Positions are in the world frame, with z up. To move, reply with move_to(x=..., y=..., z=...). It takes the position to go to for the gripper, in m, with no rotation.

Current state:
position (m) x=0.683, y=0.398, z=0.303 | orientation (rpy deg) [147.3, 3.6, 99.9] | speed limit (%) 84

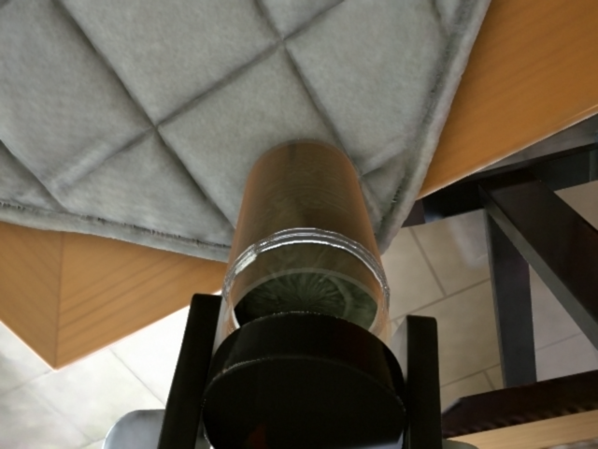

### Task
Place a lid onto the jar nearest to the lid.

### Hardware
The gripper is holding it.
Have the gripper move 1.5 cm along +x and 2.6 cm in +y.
move_to(x=0.698, y=0.424, z=0.303)
